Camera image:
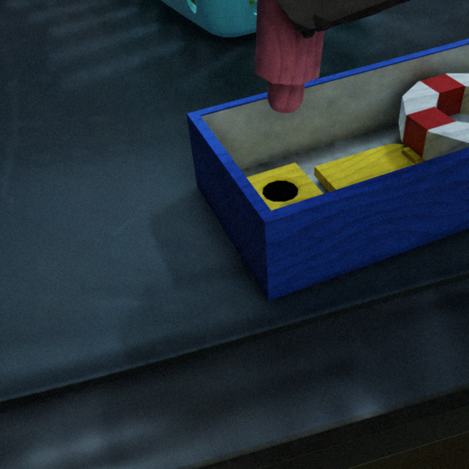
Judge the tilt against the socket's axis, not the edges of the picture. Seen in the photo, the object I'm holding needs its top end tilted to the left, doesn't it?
Yes
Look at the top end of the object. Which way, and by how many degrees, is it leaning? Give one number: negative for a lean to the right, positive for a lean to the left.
-5°
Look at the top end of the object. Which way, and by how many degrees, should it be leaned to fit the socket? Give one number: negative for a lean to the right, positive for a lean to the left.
+5°
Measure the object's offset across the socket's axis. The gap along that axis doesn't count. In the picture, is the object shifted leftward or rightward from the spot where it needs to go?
It's shifted rightward.
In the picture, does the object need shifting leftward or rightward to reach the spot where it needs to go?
It needs shifting leftward.
